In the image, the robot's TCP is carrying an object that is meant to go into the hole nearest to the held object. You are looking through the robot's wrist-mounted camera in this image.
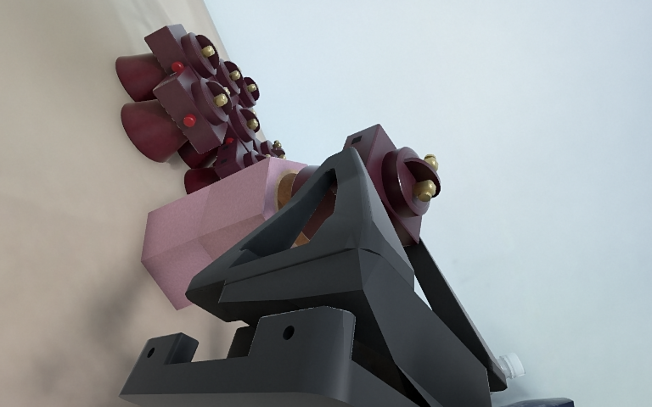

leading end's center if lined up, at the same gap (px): (320, 206)
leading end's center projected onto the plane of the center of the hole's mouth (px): (303, 211)

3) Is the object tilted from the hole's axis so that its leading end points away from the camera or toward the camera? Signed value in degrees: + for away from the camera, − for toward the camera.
10.9

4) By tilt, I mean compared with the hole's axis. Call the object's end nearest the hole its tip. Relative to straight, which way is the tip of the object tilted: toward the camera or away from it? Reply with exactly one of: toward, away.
away
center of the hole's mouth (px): (304, 211)
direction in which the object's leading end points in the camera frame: [-0.76, 0.20, 0.62]
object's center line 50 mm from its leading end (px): (406, 182)
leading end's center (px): (320, 205)

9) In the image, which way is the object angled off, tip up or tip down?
Tip up
